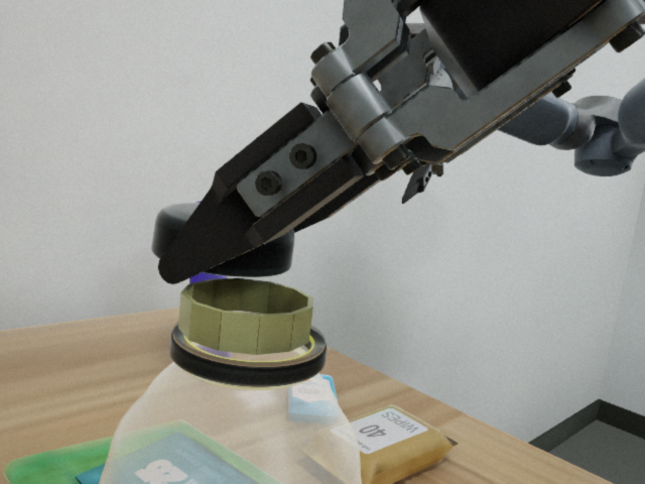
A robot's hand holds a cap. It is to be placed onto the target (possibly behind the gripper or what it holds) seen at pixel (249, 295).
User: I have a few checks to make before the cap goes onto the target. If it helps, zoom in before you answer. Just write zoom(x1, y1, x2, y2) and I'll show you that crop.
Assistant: zoom(90, 120, 370, 400)
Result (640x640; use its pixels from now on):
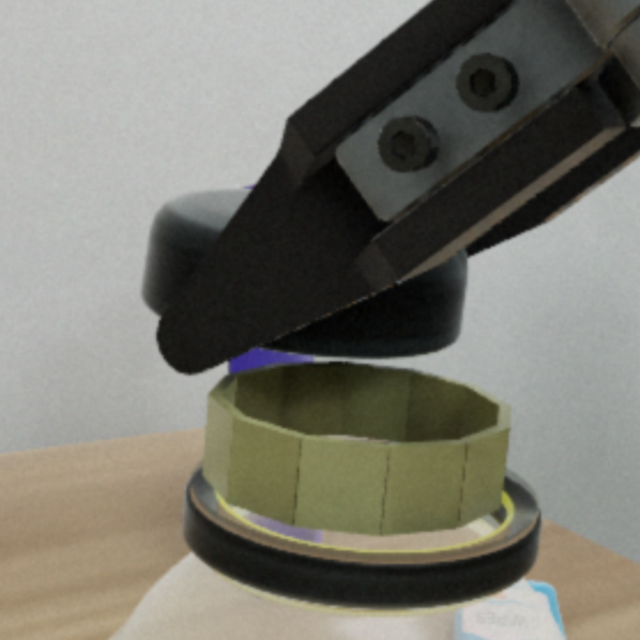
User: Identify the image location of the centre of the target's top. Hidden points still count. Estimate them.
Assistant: (365, 399)
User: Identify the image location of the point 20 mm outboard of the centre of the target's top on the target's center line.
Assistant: (381, 231)
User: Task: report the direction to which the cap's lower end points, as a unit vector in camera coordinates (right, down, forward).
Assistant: [-0.16, 0.97, 0.18]
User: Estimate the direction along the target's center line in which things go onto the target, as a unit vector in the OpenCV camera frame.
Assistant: [-0.12, 0.98, 0.17]
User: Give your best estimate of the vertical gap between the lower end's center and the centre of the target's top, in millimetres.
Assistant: 5.3 mm
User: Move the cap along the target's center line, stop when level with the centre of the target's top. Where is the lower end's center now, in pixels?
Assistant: (300, 353)
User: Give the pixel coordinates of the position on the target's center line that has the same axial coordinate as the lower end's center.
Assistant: (369, 355)
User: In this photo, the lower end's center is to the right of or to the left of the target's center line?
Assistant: left
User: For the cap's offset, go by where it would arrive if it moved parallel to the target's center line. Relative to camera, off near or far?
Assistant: Far
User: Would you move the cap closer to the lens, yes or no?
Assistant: Yes
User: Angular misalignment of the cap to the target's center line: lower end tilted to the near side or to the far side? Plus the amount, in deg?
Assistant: far side, 1 deg
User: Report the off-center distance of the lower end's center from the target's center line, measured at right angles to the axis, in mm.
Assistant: 21.2 mm
